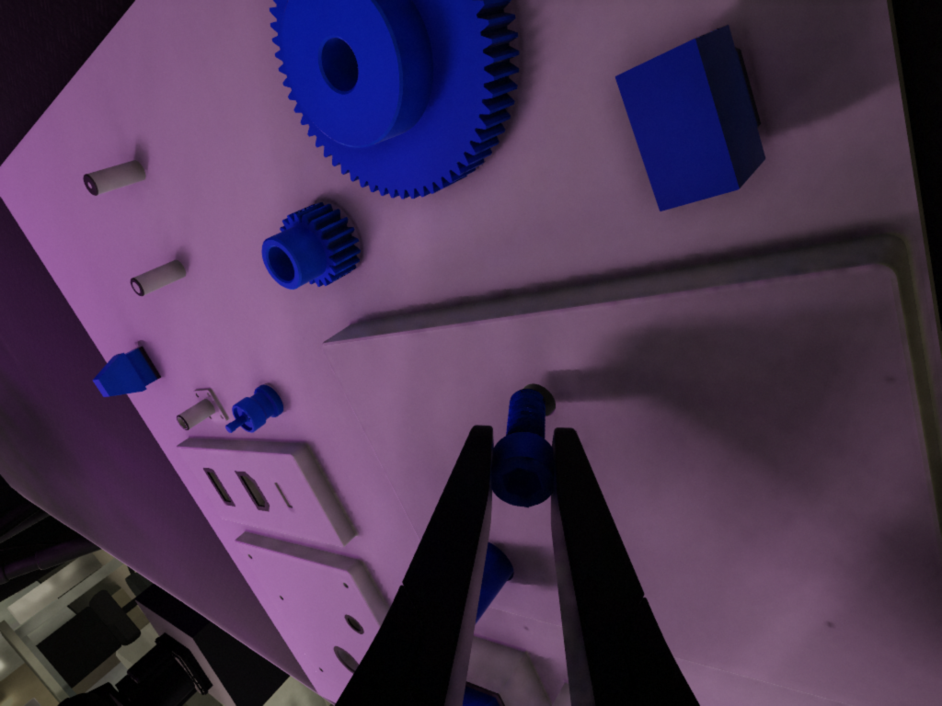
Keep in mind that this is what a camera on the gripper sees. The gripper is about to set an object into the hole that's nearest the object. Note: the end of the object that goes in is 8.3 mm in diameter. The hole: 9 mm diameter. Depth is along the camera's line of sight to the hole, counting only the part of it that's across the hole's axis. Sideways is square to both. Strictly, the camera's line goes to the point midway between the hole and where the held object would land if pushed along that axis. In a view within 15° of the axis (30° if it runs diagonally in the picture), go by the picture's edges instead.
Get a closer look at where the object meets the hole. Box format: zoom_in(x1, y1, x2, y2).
zoom_in(410, 270, 640, 500)
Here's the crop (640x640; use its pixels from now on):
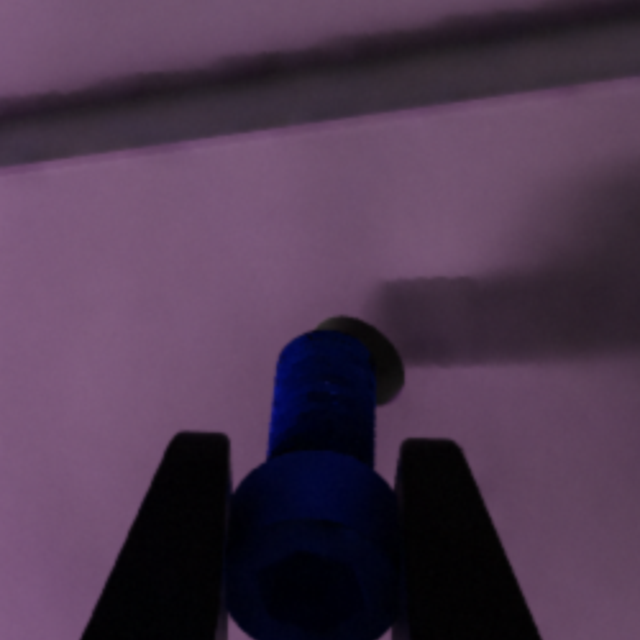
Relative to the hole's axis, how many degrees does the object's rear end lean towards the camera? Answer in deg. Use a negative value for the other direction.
19
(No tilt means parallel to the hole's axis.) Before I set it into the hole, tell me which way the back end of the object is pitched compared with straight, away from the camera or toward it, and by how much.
Toward the camera by 19°
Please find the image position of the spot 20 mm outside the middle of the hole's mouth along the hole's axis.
(232, 496)
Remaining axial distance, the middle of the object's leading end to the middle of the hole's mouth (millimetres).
6 mm
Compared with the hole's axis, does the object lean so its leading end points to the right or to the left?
Left
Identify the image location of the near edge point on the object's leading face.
(351, 331)
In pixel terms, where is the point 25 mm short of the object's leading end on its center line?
(308, 564)
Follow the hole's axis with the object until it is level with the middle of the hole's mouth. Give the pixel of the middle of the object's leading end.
(359, 332)
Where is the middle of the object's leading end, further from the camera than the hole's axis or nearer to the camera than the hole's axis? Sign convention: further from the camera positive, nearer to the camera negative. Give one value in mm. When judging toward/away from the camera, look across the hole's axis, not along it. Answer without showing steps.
-3
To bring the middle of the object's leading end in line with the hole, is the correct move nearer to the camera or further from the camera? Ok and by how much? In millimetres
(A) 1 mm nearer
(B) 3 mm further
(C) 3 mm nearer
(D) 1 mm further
B
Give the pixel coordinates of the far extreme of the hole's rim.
(332, 387)
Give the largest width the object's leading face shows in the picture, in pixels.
99 px
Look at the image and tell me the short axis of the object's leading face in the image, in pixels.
82 px
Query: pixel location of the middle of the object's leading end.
(326, 367)
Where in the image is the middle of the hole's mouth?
(356, 362)
